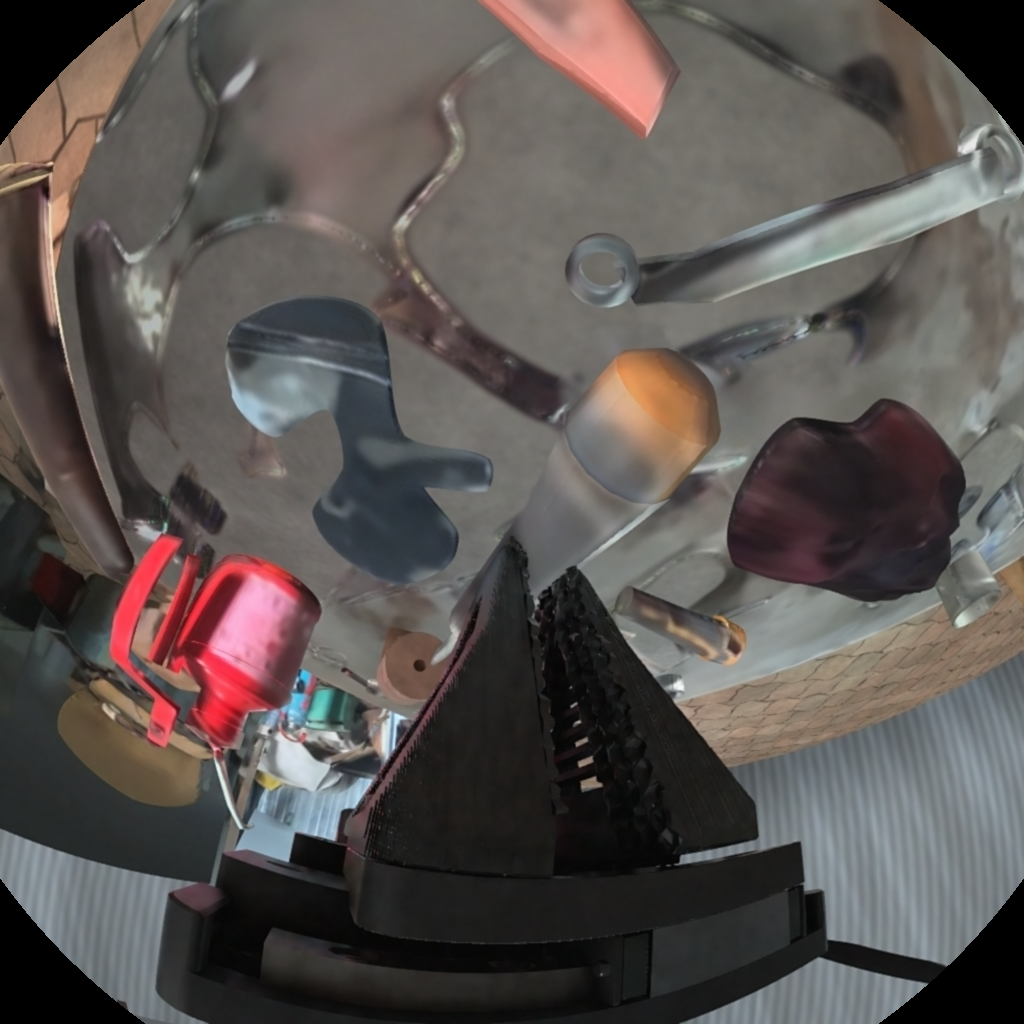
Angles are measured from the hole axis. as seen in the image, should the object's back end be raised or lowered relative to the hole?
it should be lowered.
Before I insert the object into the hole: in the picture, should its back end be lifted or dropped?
Dropped
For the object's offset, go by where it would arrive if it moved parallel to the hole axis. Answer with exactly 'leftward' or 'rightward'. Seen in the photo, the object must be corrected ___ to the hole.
leftward
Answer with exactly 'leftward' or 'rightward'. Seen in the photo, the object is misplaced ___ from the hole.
rightward
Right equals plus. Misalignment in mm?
4 mm
